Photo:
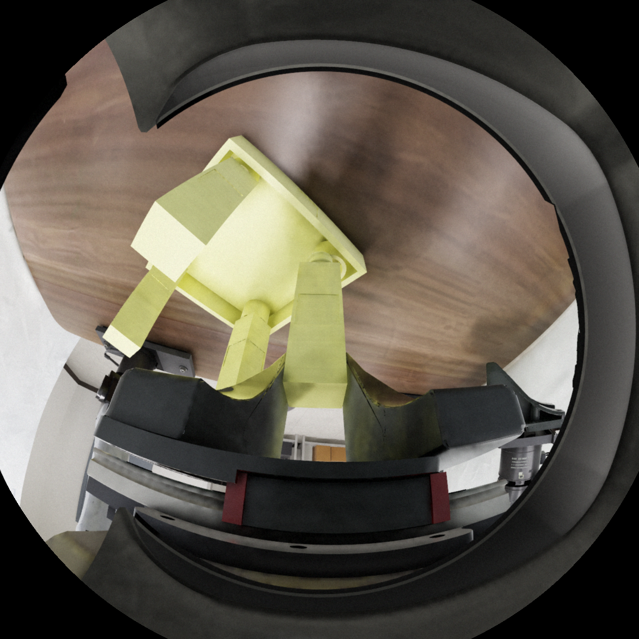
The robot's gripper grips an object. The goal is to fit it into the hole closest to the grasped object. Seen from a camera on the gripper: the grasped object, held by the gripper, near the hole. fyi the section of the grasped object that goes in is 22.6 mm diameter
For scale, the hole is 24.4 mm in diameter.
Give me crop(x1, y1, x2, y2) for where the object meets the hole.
crop(270, 220, 400, 350)
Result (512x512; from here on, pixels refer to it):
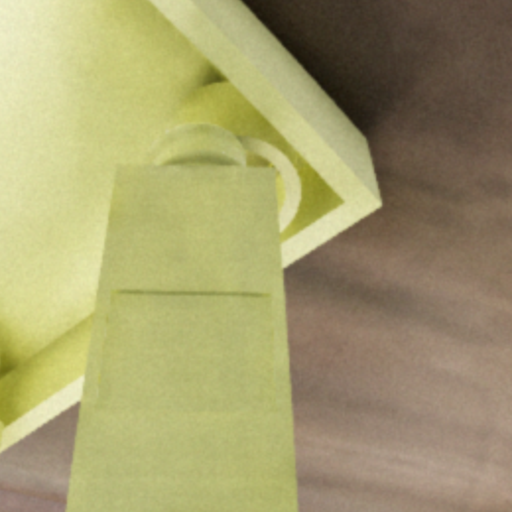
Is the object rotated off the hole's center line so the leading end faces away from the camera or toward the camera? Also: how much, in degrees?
0 deg
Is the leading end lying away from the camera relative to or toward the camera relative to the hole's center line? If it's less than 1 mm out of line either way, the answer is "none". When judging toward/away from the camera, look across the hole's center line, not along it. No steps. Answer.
Toward
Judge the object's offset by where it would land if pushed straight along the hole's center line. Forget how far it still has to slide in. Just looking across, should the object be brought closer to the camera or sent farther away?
farther away
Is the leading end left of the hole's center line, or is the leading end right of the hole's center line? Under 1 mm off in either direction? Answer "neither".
Left
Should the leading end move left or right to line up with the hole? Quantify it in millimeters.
7.3 mm right
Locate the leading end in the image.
[198, 159]
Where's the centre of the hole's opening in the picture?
[231, 194]
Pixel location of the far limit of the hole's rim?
[230, 237]
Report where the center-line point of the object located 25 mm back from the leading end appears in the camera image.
[196, 227]
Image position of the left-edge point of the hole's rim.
[176, 194]
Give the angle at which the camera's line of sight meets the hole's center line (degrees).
34
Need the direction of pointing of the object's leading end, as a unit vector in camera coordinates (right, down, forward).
[0.02, -0.72, 0.69]
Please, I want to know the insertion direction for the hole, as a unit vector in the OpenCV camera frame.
[0.02, -0.72, 0.69]
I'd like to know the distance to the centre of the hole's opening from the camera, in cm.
22.1 cm
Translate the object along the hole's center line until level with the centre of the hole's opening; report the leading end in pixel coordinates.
[198, 149]
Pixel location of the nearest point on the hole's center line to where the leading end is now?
[231, 204]
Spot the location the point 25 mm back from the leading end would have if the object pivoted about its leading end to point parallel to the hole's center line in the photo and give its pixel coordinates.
[196, 226]
